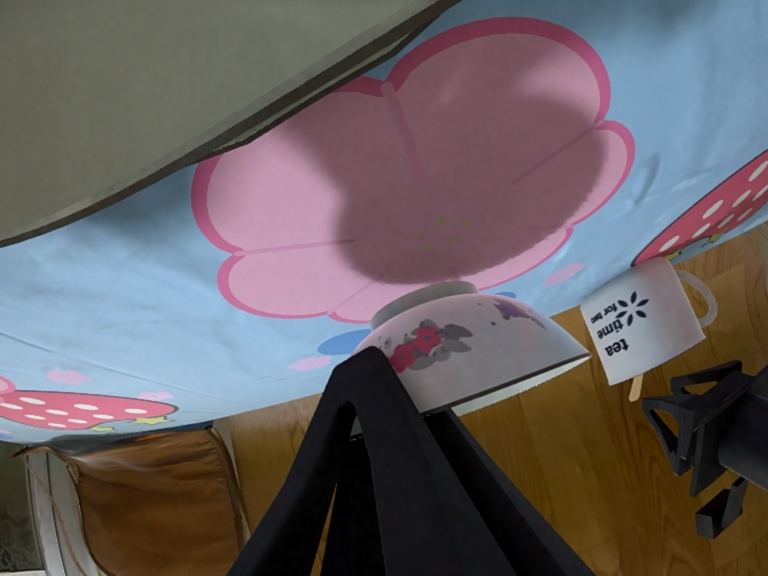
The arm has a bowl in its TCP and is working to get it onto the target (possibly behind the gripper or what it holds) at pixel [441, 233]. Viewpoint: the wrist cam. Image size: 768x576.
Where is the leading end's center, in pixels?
[424, 310]

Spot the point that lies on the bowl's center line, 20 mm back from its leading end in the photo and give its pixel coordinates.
[443, 363]

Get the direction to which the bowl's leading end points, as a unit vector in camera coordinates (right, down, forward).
[-0.28, -0.87, 0.42]

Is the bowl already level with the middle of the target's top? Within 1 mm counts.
No

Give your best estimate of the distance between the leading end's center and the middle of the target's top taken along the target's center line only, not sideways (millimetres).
20

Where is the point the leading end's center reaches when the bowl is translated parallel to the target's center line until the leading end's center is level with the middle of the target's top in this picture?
[408, 261]

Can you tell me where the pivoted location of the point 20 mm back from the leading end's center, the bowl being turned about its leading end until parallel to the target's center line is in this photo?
[442, 364]

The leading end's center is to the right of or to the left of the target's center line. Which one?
Left

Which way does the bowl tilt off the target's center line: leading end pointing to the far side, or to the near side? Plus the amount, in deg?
0°

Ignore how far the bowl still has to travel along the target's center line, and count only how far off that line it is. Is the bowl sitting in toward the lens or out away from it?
out

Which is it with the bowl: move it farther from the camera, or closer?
Move it closer to the camera, 11 mm.

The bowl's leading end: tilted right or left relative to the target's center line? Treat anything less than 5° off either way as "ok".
ok
